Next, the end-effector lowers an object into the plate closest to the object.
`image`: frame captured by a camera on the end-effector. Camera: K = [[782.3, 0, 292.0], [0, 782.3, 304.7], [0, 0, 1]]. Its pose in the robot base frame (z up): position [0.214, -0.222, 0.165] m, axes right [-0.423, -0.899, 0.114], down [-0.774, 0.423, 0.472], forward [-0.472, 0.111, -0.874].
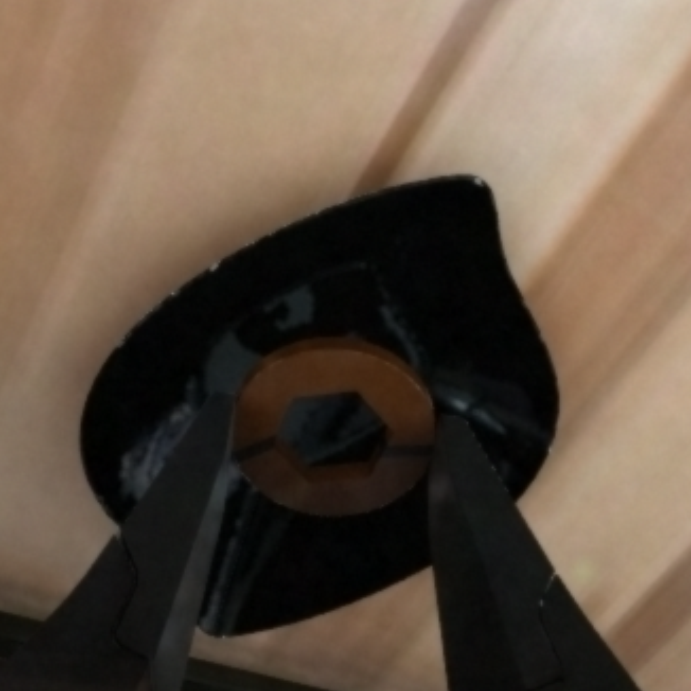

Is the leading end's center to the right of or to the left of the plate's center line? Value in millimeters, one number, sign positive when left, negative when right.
-1.8
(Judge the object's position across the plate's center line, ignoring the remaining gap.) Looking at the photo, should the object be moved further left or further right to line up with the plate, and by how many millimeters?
Further left, 1.8 mm
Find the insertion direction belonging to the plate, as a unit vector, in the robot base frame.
[0.00, 0.00, -1.00]
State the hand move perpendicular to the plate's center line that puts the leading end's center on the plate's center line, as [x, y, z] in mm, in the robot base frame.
[-6.1, 3.2, 0.0]
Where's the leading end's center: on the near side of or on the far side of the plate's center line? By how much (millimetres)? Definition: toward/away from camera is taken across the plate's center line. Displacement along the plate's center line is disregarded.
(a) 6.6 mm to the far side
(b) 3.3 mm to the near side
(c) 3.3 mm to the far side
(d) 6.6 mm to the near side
d
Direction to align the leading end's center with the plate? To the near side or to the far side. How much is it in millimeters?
6.6 mm to the far side
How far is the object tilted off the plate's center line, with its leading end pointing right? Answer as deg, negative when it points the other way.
9
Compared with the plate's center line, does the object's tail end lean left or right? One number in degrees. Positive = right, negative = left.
-9
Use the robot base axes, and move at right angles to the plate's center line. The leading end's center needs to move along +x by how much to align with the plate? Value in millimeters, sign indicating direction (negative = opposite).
-6.1
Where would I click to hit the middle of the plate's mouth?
(326, 441)
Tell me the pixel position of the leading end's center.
(332, 422)
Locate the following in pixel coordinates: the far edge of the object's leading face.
(350, 499)
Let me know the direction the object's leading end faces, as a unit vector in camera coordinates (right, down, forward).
[0.05, -0.47, 0.88]
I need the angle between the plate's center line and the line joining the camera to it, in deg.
39
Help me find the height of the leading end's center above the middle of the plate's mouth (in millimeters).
3.4
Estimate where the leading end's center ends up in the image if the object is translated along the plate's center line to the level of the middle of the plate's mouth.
(329, 411)
